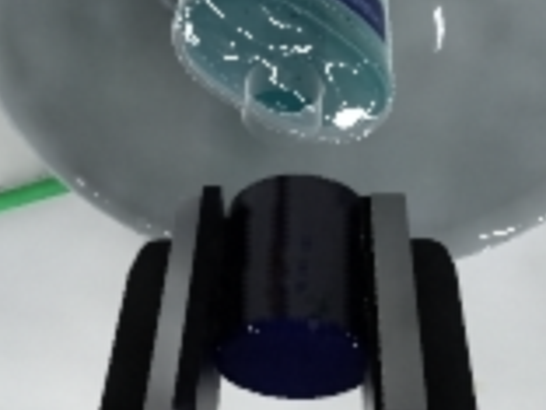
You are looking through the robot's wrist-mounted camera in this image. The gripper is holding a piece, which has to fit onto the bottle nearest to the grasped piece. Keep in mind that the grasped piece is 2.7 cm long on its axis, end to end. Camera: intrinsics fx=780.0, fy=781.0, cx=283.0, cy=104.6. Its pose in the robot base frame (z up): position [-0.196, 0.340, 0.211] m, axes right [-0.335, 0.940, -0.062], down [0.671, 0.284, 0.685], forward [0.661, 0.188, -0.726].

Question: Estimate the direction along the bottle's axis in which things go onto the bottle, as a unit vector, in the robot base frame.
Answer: [0.00, 0.00, -1.00]
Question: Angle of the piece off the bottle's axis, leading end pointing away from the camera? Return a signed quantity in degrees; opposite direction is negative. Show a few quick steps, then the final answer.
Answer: If it were straight, the piece would be seen about 52° from end-on
It's seen about 54° from end-on
Its tail end leans 54 - 52 = 2° farther from the camera, so its leading end points closer to the camera
Final answer: -2
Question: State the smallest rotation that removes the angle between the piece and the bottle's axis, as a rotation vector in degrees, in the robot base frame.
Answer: [2, -2, 0]
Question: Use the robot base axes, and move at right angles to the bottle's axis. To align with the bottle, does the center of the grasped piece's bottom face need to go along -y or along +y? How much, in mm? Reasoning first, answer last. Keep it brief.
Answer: Move right ≈ -4.6 mm, along [-0.29, 0.96, 0.00]
Move farther from the camera ≈ -0.2 mm, along [0.96, 0.29, 0.00]
y: -4.6 × 0.96 + -0.2 × 0.29 = -4.5 mm
Final answer: -y, 4.5 mm
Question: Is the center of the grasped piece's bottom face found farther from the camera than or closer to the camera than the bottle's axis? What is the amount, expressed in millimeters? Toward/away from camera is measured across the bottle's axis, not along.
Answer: farther, 0.2 mm
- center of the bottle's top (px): (283, 86)
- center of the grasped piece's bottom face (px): (299, 217)
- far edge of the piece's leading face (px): (295, 256)
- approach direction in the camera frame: [0.06, -0.69, 0.73]
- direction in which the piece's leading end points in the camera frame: [0.04, -0.72, 0.69]
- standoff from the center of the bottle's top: 32.2 mm
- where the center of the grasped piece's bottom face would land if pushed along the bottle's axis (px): (306, 89)
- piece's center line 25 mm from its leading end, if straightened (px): (290, 352)
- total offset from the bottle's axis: 4.6 mm
